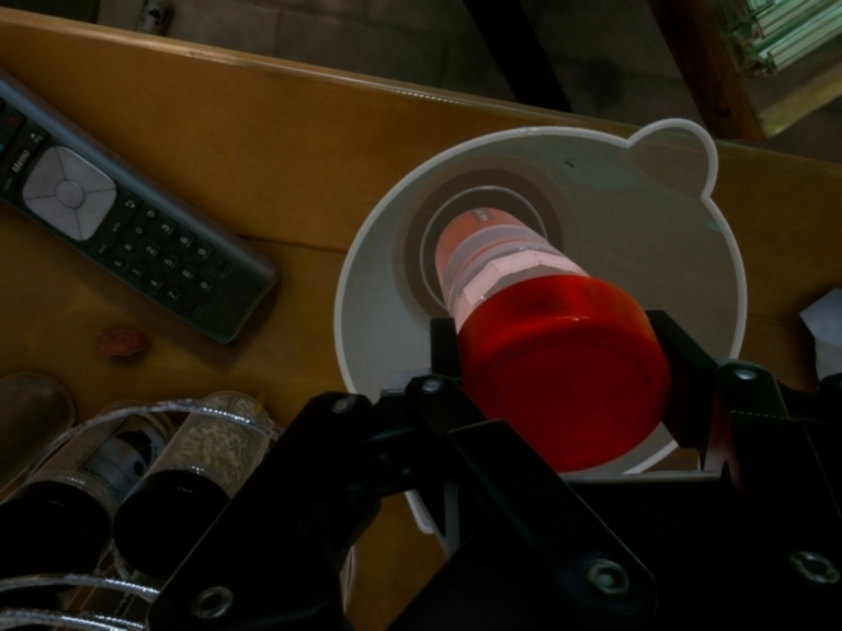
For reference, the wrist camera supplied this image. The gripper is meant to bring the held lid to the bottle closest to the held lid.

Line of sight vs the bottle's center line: 24 degrees

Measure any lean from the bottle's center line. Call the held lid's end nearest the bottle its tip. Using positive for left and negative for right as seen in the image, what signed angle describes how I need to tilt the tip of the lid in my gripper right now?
4°

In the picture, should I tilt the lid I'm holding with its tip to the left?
Yes
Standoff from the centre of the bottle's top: 15.8 mm

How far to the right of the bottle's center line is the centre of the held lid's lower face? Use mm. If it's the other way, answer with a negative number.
-0.5
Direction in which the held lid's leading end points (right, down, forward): [0.03, -0.58, 0.81]

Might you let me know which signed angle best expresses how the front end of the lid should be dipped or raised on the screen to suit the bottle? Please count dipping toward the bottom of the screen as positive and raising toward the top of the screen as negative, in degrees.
+18°

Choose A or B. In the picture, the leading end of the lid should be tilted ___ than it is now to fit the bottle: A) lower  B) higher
A

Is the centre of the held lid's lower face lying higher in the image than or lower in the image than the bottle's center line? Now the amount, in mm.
0.1 mm higher
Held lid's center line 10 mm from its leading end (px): (556, 380)
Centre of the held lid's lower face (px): (550, 356)
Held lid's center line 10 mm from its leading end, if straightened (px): (560, 370)
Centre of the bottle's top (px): (538, 337)
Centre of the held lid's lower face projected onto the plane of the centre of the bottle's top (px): (537, 337)
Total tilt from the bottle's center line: 19 degrees
